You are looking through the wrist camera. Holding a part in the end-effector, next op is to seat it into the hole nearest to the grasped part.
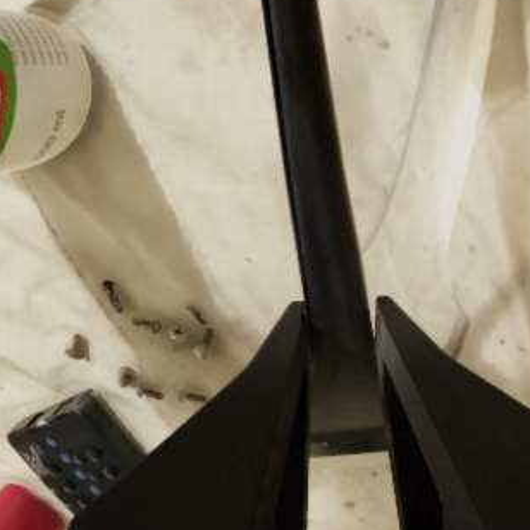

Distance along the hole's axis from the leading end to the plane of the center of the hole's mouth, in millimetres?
Unclear at this size: about 0 to 17 mm. A closer look would settle it.
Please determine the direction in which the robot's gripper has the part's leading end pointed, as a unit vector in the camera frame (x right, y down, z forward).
[0.11, 0.68, 0.72]
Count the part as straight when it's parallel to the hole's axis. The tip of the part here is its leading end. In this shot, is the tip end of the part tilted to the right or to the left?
It's tilted to the left.
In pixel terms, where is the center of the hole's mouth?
(380, 434)
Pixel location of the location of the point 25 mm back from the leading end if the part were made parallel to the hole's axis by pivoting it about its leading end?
(352, 420)
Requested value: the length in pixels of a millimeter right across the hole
2.6
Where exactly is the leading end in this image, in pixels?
(361, 438)
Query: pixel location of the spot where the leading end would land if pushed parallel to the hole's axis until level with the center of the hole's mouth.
(361, 439)
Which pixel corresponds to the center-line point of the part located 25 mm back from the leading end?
(357, 419)
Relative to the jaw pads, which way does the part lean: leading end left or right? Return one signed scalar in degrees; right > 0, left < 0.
4.4
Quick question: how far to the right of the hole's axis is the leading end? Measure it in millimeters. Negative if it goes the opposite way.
-7.4
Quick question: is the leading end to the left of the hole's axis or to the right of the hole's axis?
left
